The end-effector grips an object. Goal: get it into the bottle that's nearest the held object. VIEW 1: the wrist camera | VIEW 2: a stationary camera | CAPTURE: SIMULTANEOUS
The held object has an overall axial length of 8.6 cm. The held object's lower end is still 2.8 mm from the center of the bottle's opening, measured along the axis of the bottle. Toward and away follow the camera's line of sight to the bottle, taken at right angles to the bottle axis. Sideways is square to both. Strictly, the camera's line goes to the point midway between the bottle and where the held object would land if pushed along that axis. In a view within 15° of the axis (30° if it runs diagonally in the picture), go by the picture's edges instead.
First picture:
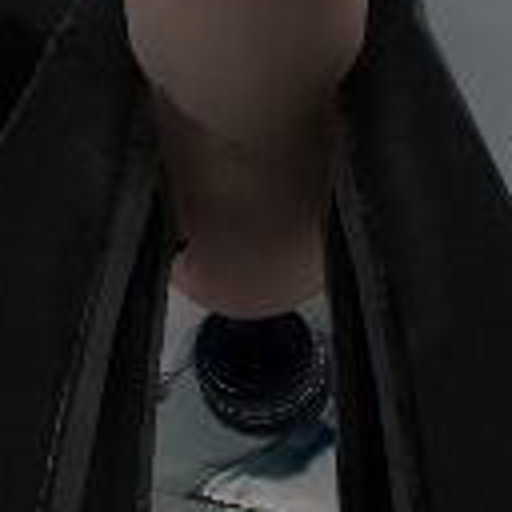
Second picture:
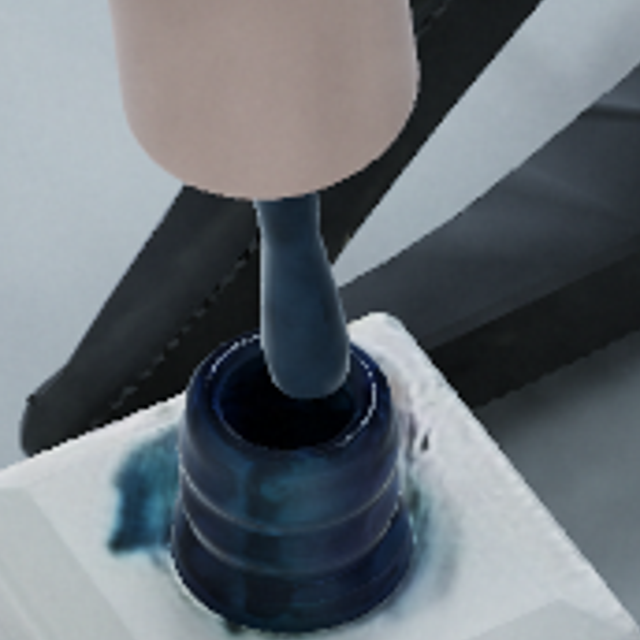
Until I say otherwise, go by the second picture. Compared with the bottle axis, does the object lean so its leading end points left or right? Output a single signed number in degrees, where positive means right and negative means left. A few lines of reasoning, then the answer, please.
Leading end at (311,379)
20 mm back along its center line: (278,147)
If it were straight, that would be at (306,123)
The difference has a component of 28.1 px left
At about 19.0 px/mm, that's 28.1 / 19.0 = 1.5 mm
Its top leans asin(1.5 / 20) = 4° that way, so its leading end points right
Answer: 4

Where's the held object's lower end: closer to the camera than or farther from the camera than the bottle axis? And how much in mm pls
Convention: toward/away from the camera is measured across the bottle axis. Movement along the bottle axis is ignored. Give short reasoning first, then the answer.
The second picture: leading end at (311,379), bottle at (288,392)
The first picture: leading end at (251,319), bottle at (252,346)
Let g be the gap along the axis, d the offset away from the second picture's camera, and s the offset to the right in the second picture
s ≈ 1.3 mm
In the second picture it looks 0.7 mm out along the axis: 0.67 g + 0.74 d = 0.7
In the first picture it looks 1.0 mm across the axis (right is positive): -0.92 d - 0.38 s = 1.0
Solving: g = 2.8 mm, d = -1.6 mm
Answer: 1.6 mm closer

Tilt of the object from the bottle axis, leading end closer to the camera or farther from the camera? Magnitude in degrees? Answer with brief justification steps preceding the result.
Leading end at (311,379)
20 mm back along its center line: (278,147)
If it were straight, that would be at (306,123)
The difference has a component of 22.4 px closer to the camera
At about 13.57 px/mm, that's 22.4 / 13.57 = 1.7 mm
Its top leans asin(1.7 / 20) = 5° that way, so its leading end points farther from the camera
Answer: 5 deg farther
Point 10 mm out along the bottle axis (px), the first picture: (239,318)
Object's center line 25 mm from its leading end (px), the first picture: (250,232)
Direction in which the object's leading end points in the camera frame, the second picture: [0.09, 0.61, 0.79]
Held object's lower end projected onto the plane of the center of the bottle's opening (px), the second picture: (311,413)
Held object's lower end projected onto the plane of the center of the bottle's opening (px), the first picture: (255,327)

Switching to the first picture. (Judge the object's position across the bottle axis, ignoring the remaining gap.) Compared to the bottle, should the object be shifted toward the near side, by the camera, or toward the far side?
Toward the near side, 1.8 mm.

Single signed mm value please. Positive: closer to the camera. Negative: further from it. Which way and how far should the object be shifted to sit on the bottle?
1.8
